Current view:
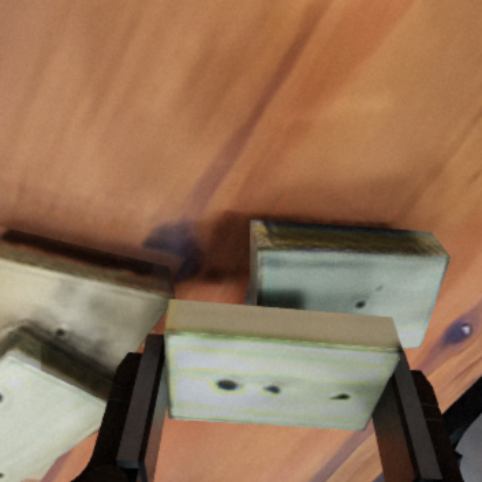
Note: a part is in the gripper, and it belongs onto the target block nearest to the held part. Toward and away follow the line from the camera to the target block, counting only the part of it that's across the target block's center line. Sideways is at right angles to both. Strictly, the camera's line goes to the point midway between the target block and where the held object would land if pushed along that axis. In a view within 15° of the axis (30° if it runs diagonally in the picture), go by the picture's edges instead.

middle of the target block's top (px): (350, 304)
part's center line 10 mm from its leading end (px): (272, 384)
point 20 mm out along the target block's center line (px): (376, 351)
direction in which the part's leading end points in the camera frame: [0.03, -0.61, 0.80]
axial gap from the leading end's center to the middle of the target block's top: 11.1 mm
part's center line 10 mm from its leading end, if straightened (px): (280, 381)
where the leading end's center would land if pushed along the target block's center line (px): (264, 327)
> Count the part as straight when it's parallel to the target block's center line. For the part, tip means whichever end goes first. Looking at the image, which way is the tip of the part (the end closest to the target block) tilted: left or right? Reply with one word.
right
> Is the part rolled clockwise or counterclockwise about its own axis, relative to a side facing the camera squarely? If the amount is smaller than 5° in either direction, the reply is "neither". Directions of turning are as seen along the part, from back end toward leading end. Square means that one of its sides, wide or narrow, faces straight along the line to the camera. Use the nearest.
clockwise
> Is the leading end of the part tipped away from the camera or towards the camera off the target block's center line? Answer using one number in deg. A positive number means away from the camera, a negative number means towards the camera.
-1
